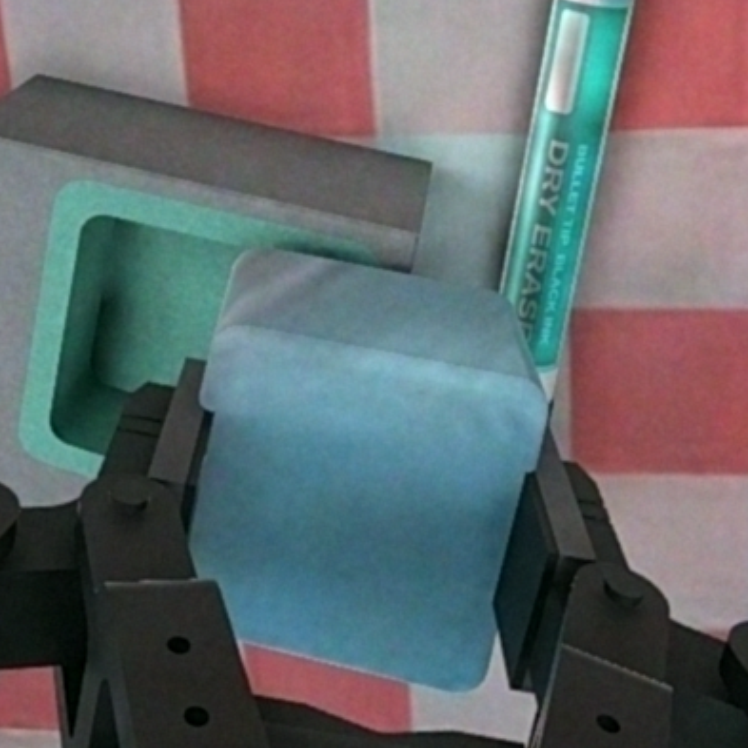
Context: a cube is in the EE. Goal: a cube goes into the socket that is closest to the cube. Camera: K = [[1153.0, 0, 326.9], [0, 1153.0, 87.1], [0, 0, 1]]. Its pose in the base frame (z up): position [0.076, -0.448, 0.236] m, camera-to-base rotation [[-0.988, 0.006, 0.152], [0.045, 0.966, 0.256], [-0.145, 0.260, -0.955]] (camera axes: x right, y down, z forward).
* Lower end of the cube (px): (349, 399)
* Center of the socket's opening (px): (192, 366)
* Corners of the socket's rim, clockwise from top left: (76, 207), (353, 272), (303, 516), (45, 450)
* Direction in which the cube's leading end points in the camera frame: [0.02, -0.20, 0.98]
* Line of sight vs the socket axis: 32°
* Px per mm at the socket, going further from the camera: 4.5
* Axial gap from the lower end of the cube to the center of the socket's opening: 7.3 mm
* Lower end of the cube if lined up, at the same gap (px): (182, 385)
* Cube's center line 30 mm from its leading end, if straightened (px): (325, 497)
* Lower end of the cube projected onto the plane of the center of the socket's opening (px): (354, 379)
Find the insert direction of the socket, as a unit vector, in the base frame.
[0.00, 0.00, -1.00]
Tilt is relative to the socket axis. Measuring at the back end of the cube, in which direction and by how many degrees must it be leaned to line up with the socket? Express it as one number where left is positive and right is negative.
+6°
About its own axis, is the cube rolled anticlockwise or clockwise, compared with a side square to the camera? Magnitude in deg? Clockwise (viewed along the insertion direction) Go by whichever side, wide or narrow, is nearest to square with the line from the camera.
Clockwise, 11°
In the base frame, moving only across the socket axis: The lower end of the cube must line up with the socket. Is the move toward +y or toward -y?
-y
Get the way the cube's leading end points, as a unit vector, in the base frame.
[0.13, 0.06, -0.99]
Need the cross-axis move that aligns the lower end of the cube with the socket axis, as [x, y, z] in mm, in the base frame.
[31.4, -1.6, 0.0]
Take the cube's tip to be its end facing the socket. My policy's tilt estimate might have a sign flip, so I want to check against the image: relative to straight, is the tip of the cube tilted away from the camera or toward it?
The tip is tilted away from the camera.
